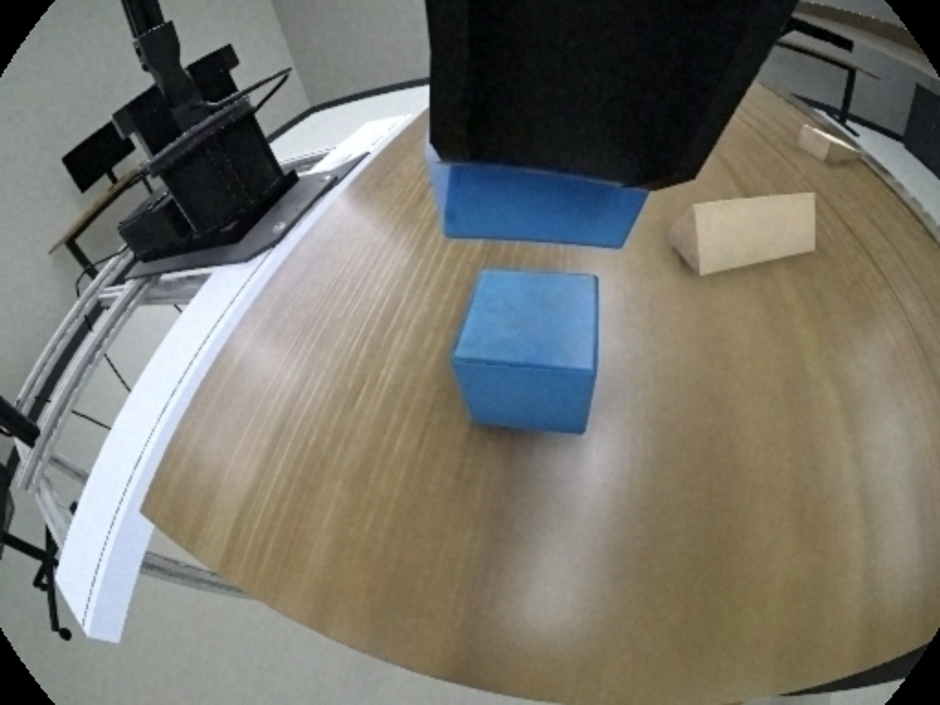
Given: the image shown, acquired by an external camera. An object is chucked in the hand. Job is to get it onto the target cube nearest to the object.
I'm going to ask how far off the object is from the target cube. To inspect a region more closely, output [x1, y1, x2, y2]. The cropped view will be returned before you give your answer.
[370, 60, 820, 510]
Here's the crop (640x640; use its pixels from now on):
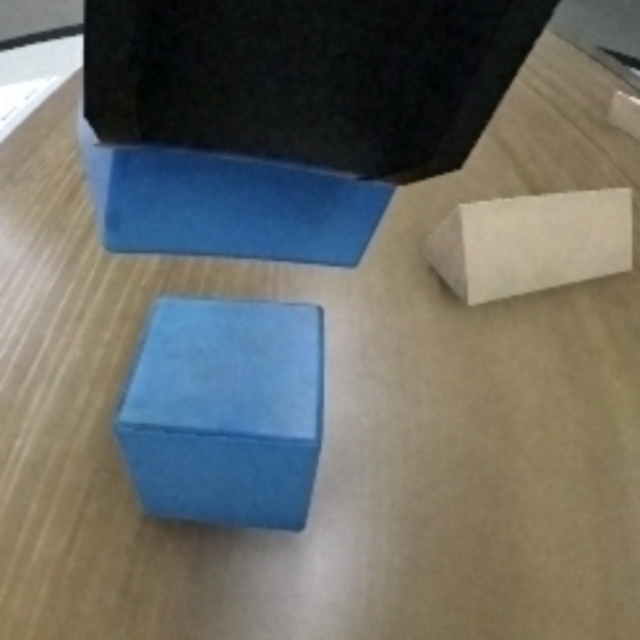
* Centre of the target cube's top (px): [226, 357]
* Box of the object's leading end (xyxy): [76, 129, 359, 272]
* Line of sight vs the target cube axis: 44°
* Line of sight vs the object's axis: 63°
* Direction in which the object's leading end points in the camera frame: [-0.15, 0.59, 0.79]
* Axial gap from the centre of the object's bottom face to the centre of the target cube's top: 30.6 mm
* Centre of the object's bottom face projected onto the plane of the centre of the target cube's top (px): [225, 365]

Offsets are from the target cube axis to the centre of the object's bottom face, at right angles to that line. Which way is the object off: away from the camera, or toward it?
toward

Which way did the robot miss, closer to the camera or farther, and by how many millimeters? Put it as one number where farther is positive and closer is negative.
-1.5 mm

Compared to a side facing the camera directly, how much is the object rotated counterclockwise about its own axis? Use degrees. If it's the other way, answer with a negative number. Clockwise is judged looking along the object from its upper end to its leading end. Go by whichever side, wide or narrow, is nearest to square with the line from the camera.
22

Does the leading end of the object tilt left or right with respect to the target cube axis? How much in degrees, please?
19° left

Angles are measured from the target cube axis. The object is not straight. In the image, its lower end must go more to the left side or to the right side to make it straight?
right

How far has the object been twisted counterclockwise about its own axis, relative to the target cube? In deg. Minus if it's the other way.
23
